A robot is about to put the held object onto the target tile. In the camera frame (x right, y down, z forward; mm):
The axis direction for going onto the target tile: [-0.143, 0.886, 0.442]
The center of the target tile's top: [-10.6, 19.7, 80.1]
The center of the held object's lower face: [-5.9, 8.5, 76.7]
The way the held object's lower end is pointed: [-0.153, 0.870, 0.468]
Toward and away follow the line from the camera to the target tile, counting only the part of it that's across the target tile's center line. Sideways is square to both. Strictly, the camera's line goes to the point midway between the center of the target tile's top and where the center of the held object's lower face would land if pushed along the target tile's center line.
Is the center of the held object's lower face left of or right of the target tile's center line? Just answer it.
Right
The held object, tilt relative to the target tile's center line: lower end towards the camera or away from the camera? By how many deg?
Away, 2°
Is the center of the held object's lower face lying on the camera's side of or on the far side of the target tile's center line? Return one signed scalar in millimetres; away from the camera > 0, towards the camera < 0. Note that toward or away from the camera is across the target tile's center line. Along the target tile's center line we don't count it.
2
